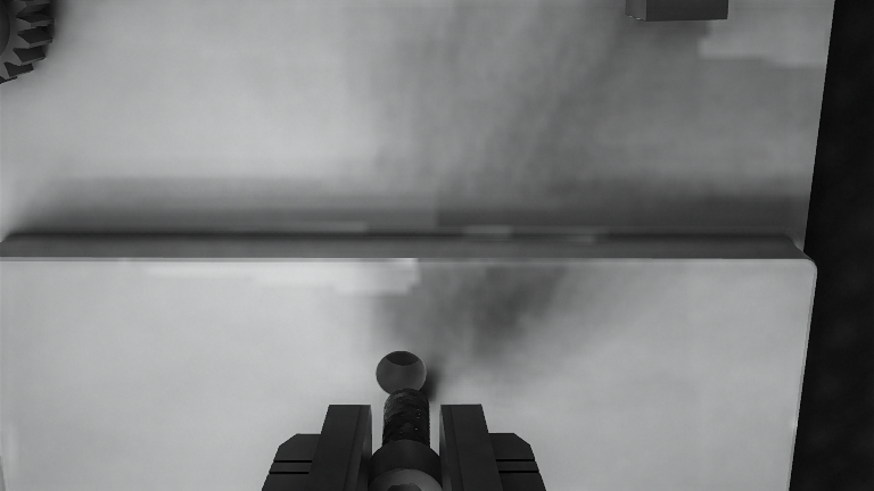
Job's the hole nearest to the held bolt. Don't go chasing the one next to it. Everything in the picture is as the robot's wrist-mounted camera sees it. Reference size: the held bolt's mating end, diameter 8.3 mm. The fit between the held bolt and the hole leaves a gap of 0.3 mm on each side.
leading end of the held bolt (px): (406, 406)
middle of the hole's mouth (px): (401, 374)
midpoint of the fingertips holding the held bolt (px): (404, 478)
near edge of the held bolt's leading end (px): (408, 386)
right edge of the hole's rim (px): (425, 375)
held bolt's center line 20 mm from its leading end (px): (405, 471)
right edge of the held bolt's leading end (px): (429, 407)
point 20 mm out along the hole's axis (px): (397, 426)
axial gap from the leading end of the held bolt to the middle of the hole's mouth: 1.9 mm
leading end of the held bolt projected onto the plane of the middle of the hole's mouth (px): (407, 401)
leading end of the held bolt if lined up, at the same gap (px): (400, 378)
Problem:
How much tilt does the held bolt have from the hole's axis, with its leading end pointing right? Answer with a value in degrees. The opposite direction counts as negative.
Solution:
-1
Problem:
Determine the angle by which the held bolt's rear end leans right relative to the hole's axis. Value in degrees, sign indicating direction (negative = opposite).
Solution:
1
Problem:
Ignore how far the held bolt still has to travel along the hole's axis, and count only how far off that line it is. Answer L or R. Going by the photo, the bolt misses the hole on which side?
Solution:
R
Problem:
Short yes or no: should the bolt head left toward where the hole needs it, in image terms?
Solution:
Yes
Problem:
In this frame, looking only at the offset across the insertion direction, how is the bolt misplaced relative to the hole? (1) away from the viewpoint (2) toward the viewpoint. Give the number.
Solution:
1
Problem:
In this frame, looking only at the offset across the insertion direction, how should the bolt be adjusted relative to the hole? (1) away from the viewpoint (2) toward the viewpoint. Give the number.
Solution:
2
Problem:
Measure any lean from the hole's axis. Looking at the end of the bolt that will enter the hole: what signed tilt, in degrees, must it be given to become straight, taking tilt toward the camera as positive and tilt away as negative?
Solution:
-4°
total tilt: 5°
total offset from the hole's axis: 5.7 mm
